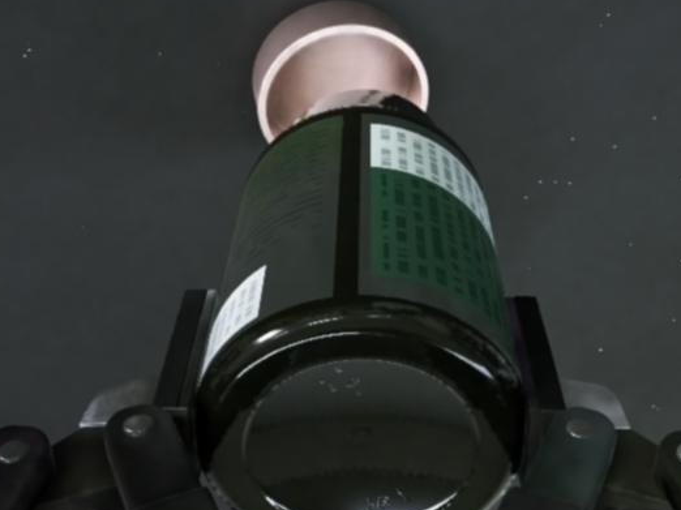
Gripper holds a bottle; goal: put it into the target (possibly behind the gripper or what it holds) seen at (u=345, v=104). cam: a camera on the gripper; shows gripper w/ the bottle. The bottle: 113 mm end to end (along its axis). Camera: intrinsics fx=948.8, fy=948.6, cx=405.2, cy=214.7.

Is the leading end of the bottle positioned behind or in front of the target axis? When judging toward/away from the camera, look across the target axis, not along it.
behind
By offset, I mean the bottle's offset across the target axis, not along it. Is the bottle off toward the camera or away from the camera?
away from the camera
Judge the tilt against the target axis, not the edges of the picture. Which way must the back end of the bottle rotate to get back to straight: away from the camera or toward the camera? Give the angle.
Away from the camera, 10°
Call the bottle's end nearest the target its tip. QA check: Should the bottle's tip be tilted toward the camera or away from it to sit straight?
The tip should be tilted 10° toward the camera.
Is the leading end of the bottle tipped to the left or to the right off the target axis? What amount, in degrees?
right, 10 deg
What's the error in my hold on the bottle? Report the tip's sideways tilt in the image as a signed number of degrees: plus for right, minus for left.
10°
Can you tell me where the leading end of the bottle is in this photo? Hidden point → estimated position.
[364, 165]
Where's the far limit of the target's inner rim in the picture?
[367, 164]
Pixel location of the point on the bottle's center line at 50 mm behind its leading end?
[363, 262]
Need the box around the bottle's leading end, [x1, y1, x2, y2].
[281, 88, 447, 235]
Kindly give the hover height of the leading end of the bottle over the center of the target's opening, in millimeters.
27.9 mm
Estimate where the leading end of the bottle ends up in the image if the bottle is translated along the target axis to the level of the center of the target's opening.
[346, 114]
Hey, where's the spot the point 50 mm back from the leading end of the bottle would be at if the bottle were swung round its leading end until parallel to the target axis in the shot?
[406, 279]
